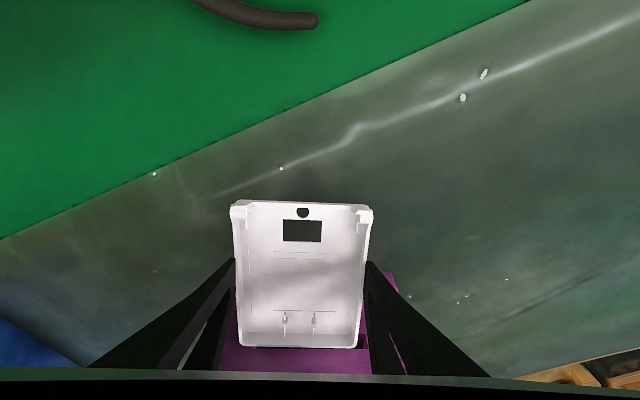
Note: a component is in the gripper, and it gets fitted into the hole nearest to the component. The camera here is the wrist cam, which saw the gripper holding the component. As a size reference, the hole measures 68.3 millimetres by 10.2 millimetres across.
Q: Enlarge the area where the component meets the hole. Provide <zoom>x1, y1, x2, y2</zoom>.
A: <zoom>150, 130, 420, 400</zoom>
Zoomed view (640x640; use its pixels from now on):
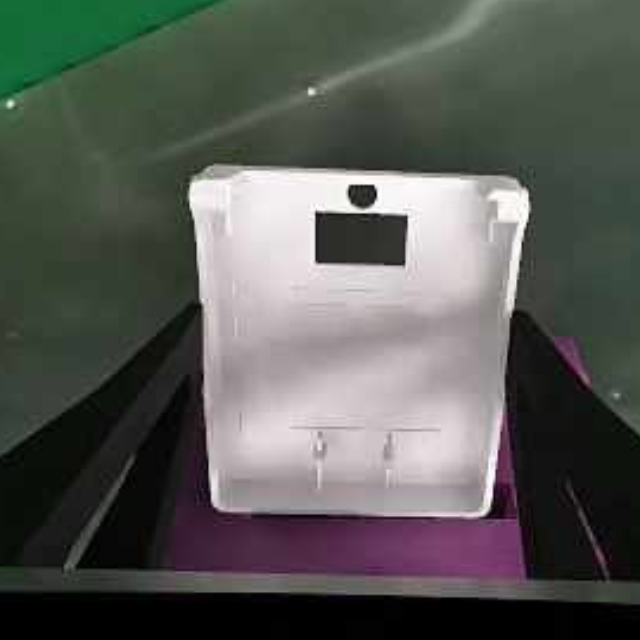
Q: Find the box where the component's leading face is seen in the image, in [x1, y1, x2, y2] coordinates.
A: [215, 481, 486, 519]
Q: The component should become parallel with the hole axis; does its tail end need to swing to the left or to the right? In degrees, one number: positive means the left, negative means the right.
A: +1.3
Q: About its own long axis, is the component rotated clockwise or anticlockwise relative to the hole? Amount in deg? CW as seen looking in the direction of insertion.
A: Clockwise, 0.2 deg
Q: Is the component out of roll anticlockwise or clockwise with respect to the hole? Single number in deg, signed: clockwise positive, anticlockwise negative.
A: +0.2
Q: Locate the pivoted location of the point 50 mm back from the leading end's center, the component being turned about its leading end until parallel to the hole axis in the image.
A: (352, 343)
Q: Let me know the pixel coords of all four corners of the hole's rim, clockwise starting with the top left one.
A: (248, 481), (511, 482), (518, 519), (239, 517)
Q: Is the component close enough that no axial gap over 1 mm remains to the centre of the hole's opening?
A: Yes
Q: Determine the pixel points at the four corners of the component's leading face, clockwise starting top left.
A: (225, 481), (480, 487), (486, 519), (215, 513)
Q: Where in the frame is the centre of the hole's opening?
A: (380, 499)
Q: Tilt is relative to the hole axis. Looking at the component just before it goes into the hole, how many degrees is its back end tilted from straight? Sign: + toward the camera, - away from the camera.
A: -4.6°
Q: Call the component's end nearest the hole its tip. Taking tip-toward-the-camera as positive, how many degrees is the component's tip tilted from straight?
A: 4.6 degrees
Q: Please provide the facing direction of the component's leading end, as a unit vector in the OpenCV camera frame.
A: [-0.05, 0.94, 0.35]
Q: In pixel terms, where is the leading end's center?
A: (352, 500)
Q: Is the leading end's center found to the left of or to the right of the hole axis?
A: Left
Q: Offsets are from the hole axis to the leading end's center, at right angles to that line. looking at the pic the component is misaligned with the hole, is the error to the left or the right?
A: to the left
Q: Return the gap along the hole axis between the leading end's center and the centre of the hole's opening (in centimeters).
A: 0.09 cm
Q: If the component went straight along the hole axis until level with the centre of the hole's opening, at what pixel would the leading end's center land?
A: (352, 502)
